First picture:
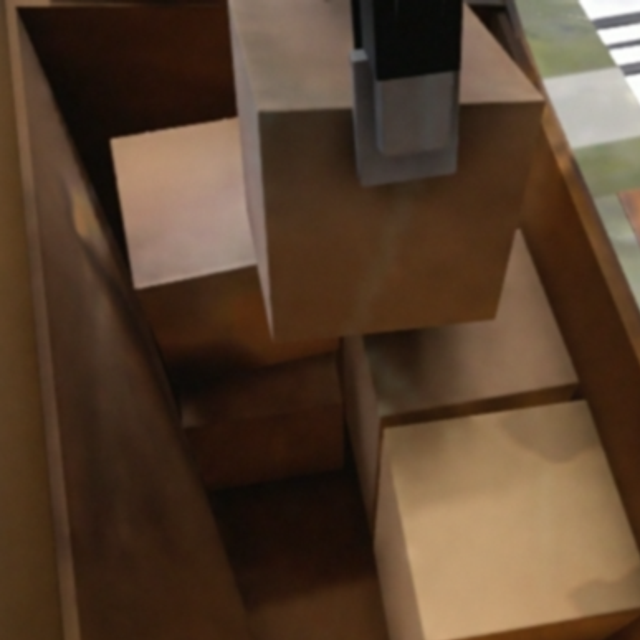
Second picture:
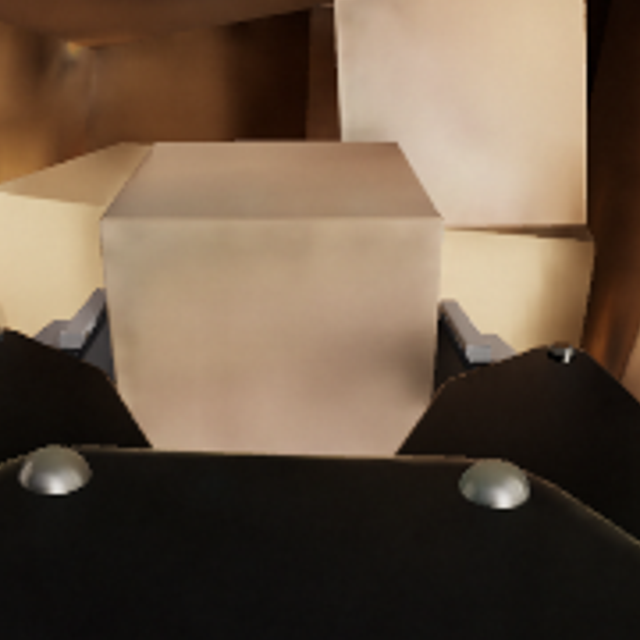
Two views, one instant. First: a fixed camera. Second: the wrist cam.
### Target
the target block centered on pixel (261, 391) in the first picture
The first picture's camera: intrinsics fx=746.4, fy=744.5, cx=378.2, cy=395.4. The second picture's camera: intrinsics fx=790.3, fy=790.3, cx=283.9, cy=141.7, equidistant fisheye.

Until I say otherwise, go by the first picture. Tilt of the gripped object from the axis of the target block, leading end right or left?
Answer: left
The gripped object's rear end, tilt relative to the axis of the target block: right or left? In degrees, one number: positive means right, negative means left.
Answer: 5
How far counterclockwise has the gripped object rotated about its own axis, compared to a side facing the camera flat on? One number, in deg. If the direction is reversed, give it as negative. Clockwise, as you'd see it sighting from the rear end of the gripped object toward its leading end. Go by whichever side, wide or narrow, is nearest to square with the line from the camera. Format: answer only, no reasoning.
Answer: 15
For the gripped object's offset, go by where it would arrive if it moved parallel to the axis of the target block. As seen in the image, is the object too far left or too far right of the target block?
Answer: Too far right
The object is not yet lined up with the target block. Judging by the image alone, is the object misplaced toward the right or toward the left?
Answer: Toward the right
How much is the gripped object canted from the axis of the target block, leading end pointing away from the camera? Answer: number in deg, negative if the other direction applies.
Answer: -15
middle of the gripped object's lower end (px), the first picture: (363, 262)
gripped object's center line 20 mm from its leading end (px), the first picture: (368, 197)
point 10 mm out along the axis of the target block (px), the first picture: (257, 376)
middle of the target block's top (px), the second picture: (338, 91)
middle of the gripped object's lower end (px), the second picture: (278, 252)
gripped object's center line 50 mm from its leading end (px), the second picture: (281, 355)
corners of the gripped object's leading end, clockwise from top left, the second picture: (154, 141), (401, 140), (390, 351), (166, 352)
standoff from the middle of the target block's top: 65.1 mm
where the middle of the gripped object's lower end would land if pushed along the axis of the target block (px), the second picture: (326, 197)
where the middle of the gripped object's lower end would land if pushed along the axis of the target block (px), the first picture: (361, 381)
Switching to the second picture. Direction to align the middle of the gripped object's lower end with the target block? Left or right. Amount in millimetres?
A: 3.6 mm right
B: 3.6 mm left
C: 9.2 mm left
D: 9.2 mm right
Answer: A
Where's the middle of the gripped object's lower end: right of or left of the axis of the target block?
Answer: left
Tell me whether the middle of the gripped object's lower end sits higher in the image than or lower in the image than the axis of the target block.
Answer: lower
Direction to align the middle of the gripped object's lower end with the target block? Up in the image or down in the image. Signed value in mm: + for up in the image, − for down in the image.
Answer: 34.1
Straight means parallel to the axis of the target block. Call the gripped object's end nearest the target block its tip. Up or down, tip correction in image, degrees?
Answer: Down 6°
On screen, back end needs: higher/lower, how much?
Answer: Higher, 6°
